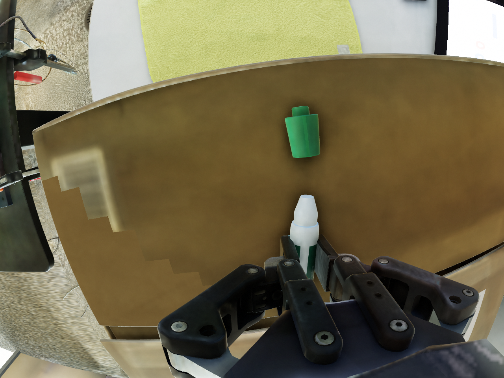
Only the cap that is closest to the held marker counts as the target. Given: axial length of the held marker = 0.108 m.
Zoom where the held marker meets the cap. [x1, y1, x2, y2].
[190, 110, 360, 280]
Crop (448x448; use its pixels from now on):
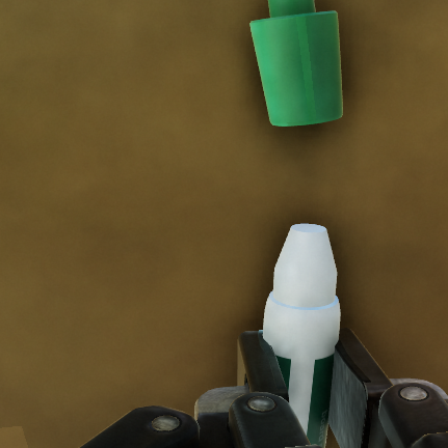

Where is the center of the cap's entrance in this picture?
[306, 119]

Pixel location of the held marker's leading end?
[308, 228]

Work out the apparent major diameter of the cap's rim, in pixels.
66 px

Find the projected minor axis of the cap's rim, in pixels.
9 px

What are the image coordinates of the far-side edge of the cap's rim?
[306, 115]

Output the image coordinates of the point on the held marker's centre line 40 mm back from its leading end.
[295, 387]

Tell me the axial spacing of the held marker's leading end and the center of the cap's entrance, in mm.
24.0 mm

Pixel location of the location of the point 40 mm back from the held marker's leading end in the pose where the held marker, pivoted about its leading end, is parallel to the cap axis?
[321, 384]

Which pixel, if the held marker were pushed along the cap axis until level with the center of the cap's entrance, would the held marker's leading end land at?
[297, 122]

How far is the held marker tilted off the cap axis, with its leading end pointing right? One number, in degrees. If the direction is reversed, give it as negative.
9

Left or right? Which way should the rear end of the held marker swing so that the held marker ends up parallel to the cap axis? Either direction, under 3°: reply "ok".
Right

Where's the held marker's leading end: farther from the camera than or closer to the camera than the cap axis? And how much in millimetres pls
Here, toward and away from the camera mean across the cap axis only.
Closer, 2.4 mm

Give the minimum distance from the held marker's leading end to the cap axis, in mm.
3.3 mm
